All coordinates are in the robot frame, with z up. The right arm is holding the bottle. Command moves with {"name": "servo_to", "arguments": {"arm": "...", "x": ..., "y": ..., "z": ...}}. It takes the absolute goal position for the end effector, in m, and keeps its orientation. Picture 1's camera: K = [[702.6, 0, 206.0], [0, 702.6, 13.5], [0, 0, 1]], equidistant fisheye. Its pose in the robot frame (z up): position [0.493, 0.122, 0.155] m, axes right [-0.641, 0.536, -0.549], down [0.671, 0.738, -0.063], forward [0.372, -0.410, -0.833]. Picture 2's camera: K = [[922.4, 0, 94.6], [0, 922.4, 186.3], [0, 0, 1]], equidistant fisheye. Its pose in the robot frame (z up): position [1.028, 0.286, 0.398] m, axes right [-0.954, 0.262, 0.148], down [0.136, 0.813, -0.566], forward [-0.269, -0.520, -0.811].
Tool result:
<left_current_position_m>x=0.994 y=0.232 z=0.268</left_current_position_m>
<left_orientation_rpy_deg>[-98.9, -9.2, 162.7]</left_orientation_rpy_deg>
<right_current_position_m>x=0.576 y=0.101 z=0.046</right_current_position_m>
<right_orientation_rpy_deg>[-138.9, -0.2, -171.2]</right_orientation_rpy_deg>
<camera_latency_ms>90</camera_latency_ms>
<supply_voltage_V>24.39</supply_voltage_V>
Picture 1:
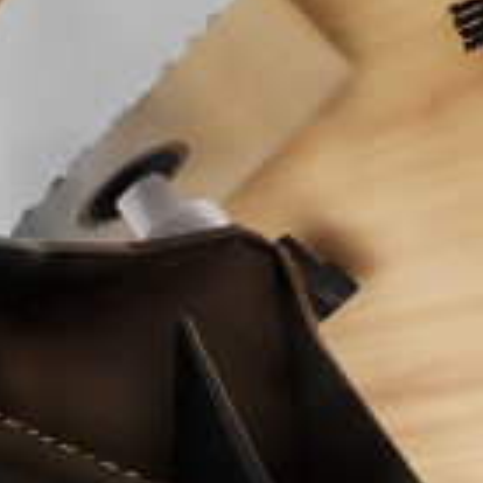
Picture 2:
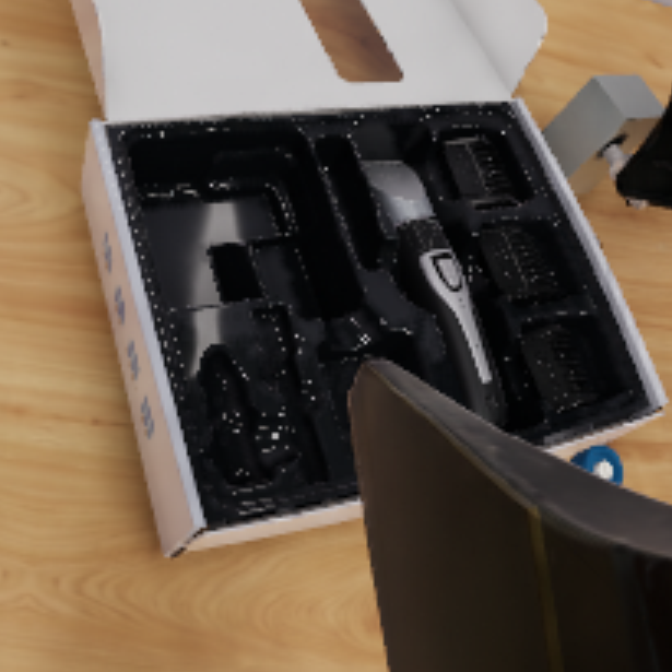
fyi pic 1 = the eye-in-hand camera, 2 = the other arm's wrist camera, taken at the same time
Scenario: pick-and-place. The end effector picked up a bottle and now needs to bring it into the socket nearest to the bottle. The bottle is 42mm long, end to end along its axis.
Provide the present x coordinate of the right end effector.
0.576 m
